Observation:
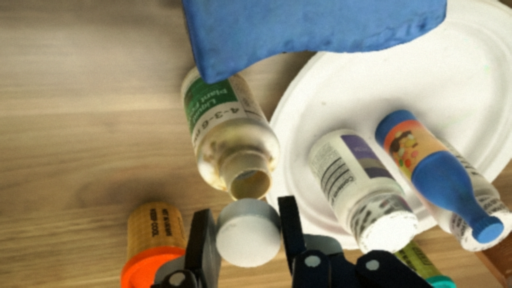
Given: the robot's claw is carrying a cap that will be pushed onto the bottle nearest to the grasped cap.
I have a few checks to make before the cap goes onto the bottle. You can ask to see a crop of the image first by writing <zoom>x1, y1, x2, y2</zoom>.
<zoom>160, 138, 310, 288</zoom>
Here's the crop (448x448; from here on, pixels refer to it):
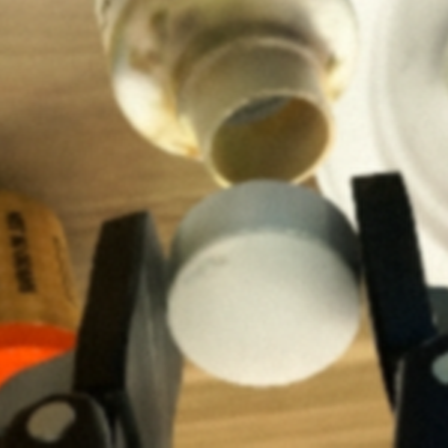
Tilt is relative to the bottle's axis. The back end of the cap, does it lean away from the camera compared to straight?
No
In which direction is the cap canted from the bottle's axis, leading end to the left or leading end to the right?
Right
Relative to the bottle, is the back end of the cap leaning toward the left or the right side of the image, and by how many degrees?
Toward the left side, 11 degrees
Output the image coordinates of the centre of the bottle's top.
(270, 143)
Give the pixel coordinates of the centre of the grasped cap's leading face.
(264, 260)
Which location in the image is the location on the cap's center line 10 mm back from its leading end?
(265, 305)
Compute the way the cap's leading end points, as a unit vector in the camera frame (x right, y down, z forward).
[-0.02, -0.45, 0.90]
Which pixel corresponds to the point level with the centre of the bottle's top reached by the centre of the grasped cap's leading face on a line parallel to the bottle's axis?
(229, 159)
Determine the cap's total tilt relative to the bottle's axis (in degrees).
17°
